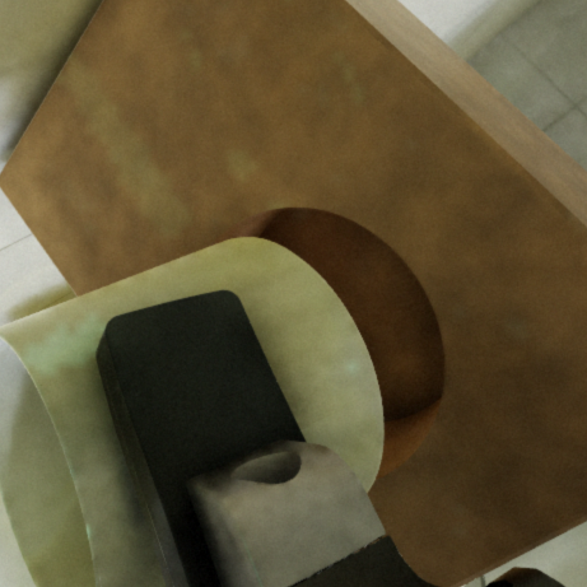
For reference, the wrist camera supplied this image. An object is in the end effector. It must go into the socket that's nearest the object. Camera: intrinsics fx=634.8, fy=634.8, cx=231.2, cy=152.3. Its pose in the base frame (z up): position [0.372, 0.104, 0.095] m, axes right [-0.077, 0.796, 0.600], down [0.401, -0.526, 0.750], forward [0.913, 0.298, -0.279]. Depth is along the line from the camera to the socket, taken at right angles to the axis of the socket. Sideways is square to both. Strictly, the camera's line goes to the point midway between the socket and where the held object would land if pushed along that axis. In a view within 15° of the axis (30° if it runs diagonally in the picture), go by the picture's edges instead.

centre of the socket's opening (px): (294, 349)
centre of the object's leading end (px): (275, 369)
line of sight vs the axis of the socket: 35.5°
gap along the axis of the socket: 11.0 mm
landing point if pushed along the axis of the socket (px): (299, 349)
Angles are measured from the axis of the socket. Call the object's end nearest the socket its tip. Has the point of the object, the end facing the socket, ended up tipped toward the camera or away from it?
Toward the camera
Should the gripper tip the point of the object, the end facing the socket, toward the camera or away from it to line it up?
Away from it
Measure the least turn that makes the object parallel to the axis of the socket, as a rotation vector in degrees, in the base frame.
[-7, 7, -19]
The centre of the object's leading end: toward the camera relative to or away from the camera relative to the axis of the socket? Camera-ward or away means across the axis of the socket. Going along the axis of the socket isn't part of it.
toward
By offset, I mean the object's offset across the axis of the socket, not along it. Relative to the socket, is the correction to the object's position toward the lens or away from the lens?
Away from the lens
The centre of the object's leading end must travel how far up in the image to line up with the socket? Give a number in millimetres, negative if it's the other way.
0.6
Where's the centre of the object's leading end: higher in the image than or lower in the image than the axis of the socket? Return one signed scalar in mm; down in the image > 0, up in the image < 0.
0.6
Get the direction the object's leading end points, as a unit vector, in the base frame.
[0.40, 0.90, 0.17]
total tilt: 21.3°
